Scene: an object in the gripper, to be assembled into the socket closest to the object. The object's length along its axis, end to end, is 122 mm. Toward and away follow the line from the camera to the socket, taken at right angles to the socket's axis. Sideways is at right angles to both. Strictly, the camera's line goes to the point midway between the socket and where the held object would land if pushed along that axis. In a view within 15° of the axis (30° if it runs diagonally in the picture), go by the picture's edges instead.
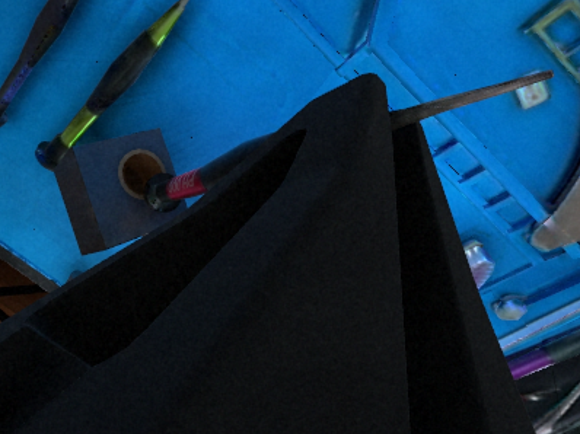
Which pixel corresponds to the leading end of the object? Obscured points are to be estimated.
[160, 193]
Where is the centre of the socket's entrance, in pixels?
[143, 174]
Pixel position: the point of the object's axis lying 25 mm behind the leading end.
[188, 185]
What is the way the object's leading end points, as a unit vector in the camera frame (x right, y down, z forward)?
[-0.44, 0.15, 0.89]
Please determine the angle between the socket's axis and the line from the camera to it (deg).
26°
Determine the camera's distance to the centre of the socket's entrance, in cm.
15.8 cm
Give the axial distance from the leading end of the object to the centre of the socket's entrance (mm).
3.6 mm
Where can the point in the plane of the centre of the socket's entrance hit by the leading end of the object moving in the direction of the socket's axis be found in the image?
[156, 195]
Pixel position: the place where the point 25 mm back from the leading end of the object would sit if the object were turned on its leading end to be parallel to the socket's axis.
[191, 179]
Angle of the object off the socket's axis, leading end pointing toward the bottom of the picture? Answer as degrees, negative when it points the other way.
-3
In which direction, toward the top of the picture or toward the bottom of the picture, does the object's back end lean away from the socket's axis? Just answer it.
Down
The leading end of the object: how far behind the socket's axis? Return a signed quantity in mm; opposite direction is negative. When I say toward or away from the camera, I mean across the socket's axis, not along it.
+0.7
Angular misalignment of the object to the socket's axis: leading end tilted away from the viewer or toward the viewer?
Away
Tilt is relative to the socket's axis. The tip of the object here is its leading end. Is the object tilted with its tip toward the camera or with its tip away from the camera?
It's tilted 5° with its tip away from the camera.
